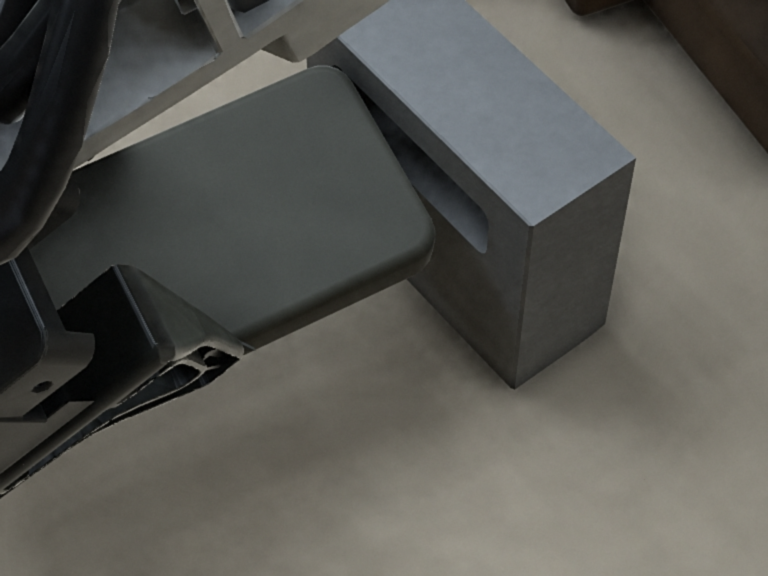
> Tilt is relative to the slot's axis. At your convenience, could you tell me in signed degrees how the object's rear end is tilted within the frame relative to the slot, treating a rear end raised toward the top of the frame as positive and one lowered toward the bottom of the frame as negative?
+7.4°
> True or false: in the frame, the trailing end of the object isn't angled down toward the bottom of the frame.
True
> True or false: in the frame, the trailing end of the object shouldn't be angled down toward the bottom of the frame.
False
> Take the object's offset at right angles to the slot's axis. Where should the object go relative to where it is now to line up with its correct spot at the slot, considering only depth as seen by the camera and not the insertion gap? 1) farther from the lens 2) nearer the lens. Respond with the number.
1
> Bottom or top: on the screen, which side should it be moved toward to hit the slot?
bottom
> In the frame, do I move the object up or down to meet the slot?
down
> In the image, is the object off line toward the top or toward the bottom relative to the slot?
Toward the top
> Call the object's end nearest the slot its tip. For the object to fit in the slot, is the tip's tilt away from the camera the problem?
No
